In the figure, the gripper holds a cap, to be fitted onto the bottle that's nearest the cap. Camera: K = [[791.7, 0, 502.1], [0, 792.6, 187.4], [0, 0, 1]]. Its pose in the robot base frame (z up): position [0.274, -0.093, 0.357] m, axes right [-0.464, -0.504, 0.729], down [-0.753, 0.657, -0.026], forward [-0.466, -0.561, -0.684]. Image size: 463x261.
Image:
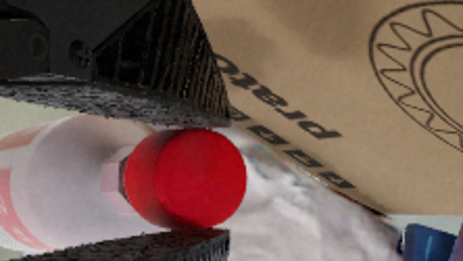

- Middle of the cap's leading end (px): (171, 179)
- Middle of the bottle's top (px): (154, 178)
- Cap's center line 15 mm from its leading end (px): (204, 178)
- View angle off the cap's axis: 27.9 deg
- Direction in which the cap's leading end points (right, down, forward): [-0.77, 0.01, 0.63]
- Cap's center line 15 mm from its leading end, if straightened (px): (200, 177)
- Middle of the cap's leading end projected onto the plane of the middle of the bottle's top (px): (141, 181)
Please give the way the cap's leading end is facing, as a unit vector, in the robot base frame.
[0.06, 0.04, -1.00]
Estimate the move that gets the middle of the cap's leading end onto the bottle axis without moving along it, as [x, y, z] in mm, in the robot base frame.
[-1.5, -2.9, 0.0]
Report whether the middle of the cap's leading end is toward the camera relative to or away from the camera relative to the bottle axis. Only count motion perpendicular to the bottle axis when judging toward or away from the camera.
Toward
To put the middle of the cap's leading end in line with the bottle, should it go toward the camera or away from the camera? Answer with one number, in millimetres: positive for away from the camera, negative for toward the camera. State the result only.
3.2
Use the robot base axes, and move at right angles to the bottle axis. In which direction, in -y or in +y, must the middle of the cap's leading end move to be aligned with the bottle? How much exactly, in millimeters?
-y, 2.9 mm
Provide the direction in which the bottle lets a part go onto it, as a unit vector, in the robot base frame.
[0.00, 0.00, -1.00]
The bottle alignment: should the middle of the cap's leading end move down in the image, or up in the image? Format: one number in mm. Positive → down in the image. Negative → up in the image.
-0.5
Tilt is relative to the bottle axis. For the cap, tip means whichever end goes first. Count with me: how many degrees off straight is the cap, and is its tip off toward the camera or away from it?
3.7 degrees, toward the camera.
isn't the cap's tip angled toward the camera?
yes
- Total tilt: 3.9 deg
